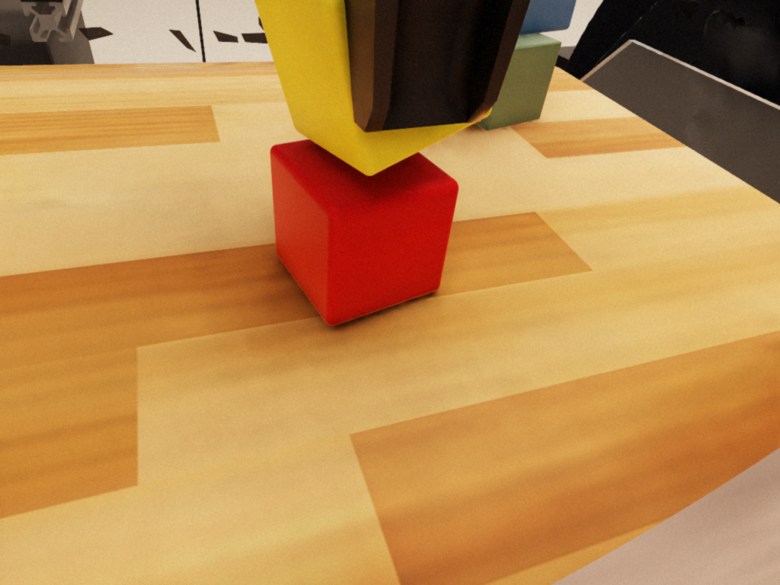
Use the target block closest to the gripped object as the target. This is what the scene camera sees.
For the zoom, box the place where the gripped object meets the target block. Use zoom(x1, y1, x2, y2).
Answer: zoom(130, 0, 550, 420)
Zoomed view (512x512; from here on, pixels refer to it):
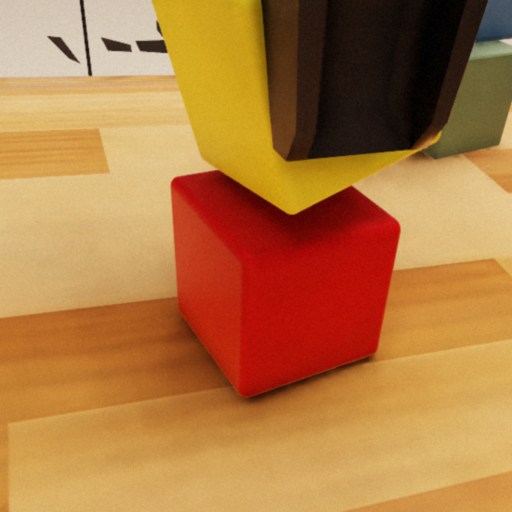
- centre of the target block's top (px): (283, 197)
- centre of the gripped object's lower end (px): (316, 152)
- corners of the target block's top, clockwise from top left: (167, 174), (312, 150), (406, 221), (245, 259)
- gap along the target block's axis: 7 mm
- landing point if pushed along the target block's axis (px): (312, 189)
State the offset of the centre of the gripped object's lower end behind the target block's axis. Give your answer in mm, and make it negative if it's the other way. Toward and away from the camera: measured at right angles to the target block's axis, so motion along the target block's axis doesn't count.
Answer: +4
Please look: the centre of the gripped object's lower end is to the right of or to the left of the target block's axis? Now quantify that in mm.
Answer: right, 5 mm
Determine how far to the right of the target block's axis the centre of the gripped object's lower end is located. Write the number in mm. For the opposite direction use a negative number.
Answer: +5
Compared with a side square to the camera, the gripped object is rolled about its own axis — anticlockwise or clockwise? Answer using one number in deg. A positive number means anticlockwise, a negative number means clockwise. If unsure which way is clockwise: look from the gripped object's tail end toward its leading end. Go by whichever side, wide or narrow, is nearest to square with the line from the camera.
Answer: +30
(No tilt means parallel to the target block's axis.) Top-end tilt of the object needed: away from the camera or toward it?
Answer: The top end needs tilting 3° away from the camera.
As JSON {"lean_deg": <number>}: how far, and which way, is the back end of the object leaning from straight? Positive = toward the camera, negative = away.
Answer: {"lean_deg": 3}
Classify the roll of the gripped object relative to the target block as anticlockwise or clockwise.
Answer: anticlockwise
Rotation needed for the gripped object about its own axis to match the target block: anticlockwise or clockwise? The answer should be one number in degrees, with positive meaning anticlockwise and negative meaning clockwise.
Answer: -3
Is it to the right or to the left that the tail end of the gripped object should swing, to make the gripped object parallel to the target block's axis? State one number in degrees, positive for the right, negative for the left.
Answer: +15
